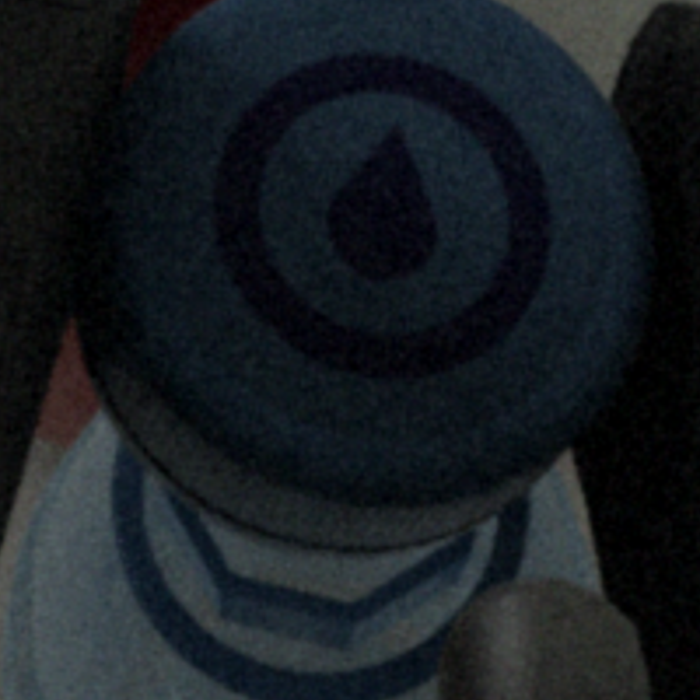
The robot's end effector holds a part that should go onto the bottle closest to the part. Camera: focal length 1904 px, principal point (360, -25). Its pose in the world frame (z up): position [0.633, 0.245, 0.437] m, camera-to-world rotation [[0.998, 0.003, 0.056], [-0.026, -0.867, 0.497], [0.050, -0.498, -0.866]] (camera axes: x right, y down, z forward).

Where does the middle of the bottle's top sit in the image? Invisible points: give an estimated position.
(326, 445)

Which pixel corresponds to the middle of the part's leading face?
(340, 287)

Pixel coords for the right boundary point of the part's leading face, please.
(596, 330)

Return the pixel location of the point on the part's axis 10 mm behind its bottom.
(373, 230)

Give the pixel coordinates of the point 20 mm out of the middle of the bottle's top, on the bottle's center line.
(336, 357)

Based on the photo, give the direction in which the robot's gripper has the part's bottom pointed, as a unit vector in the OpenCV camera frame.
[-0.18, 0.45, 0.87]

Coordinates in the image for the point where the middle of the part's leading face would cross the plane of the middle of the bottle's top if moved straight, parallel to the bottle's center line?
(322, 441)

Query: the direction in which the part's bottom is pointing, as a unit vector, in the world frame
[-0.13, 0.05, -0.99]

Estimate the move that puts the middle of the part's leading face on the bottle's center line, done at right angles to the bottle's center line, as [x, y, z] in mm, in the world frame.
[0.2, -0.3, 0.0]

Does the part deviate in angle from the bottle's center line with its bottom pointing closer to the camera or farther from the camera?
Farther

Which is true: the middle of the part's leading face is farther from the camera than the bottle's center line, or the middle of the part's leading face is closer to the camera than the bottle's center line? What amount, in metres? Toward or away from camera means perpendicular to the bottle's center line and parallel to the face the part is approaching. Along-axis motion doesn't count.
Farther, 0.0003 m

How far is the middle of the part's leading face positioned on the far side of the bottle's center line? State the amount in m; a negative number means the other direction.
0.0003

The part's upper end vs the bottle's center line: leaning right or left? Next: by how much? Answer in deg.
Right, 8°

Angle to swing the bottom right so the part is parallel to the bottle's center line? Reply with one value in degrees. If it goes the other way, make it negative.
8

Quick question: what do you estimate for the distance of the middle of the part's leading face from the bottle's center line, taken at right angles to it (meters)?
0.0004 m
